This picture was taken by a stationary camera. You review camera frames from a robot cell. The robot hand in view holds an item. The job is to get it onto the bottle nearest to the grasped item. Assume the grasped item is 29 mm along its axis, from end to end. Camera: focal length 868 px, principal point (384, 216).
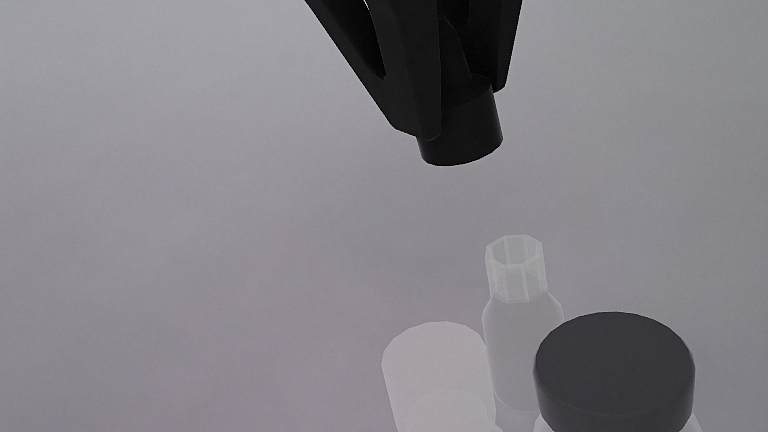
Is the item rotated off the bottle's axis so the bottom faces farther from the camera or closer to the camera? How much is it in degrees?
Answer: Closer, 2°
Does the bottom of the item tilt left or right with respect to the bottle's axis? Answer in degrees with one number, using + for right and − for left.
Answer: 5
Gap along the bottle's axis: 29.0 mm
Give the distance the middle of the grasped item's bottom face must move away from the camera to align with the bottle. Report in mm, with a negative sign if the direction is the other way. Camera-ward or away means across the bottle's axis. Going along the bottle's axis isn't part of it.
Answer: -0.6
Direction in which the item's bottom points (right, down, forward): [0.27, 0.84, 0.47]
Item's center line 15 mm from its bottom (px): (445, 83)
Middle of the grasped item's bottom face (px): (462, 146)
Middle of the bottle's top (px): (513, 250)
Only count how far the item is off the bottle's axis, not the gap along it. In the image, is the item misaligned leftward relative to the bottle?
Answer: Yes
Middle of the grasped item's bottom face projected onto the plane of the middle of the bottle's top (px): (478, 253)
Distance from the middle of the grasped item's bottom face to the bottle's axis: 8.1 mm
